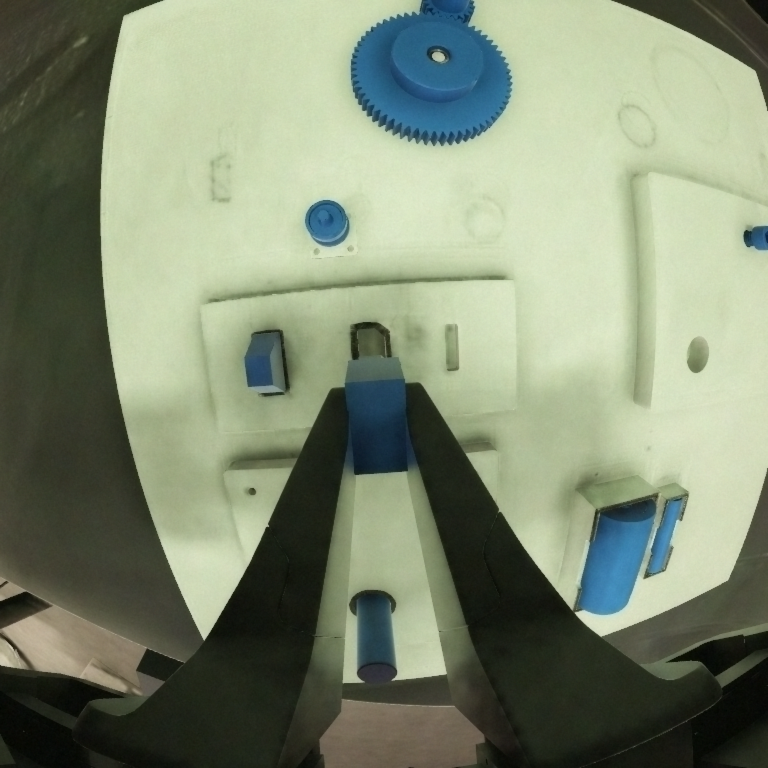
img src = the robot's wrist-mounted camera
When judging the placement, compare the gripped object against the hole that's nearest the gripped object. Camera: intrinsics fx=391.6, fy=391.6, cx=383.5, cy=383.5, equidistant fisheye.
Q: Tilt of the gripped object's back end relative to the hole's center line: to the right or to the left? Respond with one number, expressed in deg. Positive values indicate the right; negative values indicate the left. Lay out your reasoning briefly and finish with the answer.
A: Leading end at (375, 385)
20 mm back along its center line: (377, 416)
If it were straight, that would be at (378, 406)
The difference has a component of 1.3 px to the left
At about 4.61 px/mm, that's 1.3 / 4.61 = 0.3 mm
Its back end leans asin(0.3 / 20) = 1° that way, so its leading end points to the right
Answer: -1
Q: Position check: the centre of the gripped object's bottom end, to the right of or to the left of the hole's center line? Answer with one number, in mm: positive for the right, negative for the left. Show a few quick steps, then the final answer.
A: Leading end at (375, 385), hole at (372, 354)
Gap along the axis ≈ 35.6 mm
Pushed straight in, it lands at (372, 362)
Its miss has a component of 0.1 px to the left
Scale that way ≈ 2.83 px/mm
Offset = 0.1 / 2.83 = 0.0 mm
Answer: 0.0
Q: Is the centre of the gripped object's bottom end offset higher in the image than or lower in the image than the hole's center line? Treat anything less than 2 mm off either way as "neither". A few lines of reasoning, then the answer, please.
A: Leading end at (375, 385), hole at (372, 354)
Gap along the axis ≈ 35.6 mm
Pushed straight in, it lands at (372, 362)
Its miss has a component of 8.1 px toward the bottom of the picture
Scale that way ≈ 2.79 px/mm
Offset = 8.1 / 2.79 = 2.9 mm
Answer: Lower
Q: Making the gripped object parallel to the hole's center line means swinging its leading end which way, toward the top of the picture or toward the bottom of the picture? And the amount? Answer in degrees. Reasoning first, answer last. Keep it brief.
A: Leading end at (375, 385)
20 mm back along its center line: (377, 416)
If it were straight, that would be at (378, 406)
The difference has a component of 9.6 px toward the bottom of the picture
At about 4.4 px/mm, that's 9.6 / 4.4 = 2.2 mm
Its back end leans asin(2.2 / 20) = 6° that way, so its leading end points toward the top of the picture
Answer: 6 degrees down
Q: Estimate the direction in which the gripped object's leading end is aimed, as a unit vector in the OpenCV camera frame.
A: [-0.04, -0.33, 0.94]
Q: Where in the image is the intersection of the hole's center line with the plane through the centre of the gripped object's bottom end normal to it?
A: (375, 374)
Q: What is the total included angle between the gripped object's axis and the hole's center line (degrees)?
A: 6
